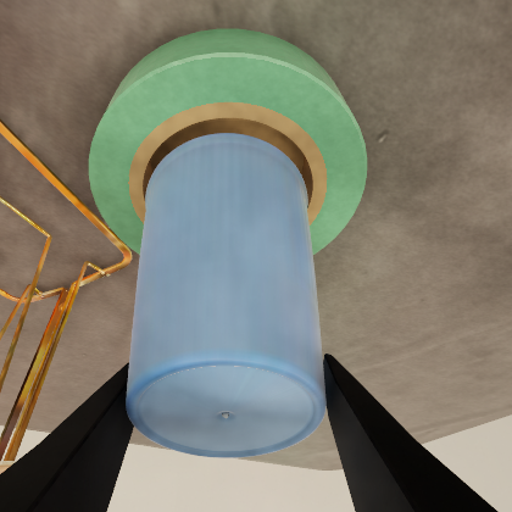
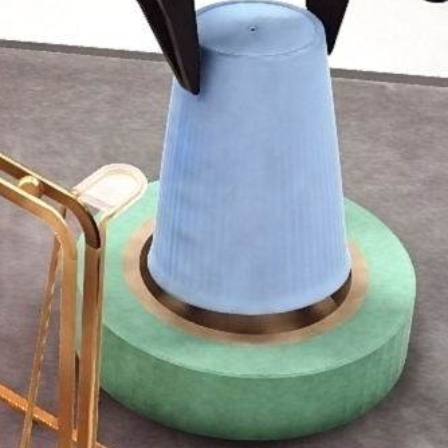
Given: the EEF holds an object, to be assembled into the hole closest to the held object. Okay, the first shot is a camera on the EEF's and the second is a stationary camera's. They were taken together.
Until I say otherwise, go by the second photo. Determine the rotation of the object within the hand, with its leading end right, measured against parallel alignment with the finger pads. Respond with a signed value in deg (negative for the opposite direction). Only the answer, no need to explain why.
-1
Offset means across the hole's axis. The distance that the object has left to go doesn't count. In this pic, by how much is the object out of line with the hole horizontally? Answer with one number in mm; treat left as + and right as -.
-1.3 mm
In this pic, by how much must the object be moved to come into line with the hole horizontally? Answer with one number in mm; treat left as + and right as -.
+1.3 mm
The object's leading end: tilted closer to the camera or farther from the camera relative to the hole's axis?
Closer
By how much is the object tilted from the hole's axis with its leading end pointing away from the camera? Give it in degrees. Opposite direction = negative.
-6
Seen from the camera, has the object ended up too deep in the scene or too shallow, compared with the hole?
Too shallow
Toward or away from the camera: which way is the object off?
Toward the camera
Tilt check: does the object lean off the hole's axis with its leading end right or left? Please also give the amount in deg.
Right, 4 deg
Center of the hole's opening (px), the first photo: [227, 196]
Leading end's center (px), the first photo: [226, 209]
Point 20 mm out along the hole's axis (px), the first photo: [228, 222]
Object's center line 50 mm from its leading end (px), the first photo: [226, 276]
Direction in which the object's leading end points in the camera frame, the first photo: [0.01, -0.60, 0.80]
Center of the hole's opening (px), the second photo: [245, 268]
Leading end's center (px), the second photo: [249, 262]
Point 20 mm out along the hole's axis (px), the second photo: [249, 229]
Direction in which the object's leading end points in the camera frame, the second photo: [-0.02, 0.87, 0.50]
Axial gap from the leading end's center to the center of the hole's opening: 5.9 mm
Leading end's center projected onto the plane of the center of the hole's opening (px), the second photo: [248, 274]
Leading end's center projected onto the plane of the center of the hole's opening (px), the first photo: [226, 202]
